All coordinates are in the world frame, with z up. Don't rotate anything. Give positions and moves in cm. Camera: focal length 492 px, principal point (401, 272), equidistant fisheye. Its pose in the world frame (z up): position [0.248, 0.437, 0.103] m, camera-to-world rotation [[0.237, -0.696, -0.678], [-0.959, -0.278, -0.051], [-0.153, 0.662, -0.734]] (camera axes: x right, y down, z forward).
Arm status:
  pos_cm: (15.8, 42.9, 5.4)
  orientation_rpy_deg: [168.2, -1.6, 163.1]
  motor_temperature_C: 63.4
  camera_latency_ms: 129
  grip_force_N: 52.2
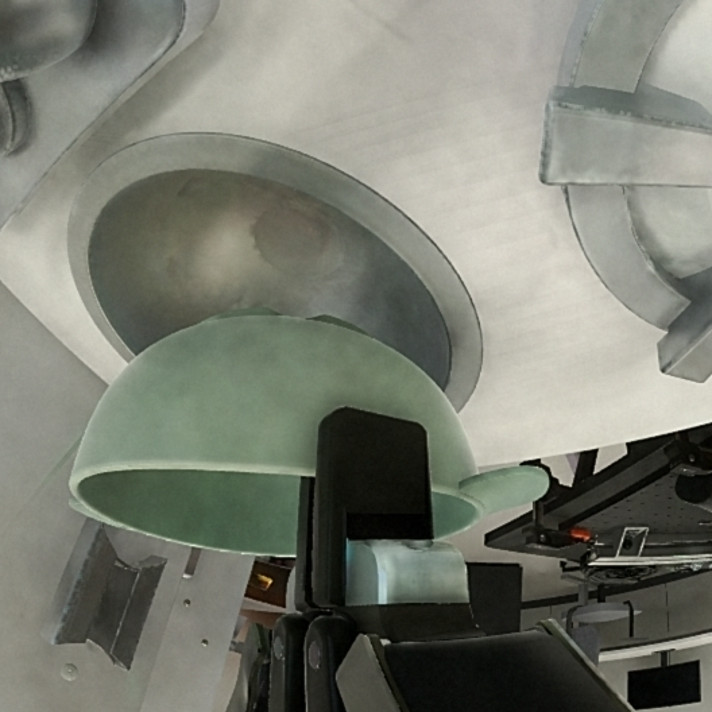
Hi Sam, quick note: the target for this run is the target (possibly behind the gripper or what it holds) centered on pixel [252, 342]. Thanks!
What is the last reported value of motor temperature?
63.4 C
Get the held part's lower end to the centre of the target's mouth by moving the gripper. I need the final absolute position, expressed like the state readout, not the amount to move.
(15.3, 44.5, 4.3)
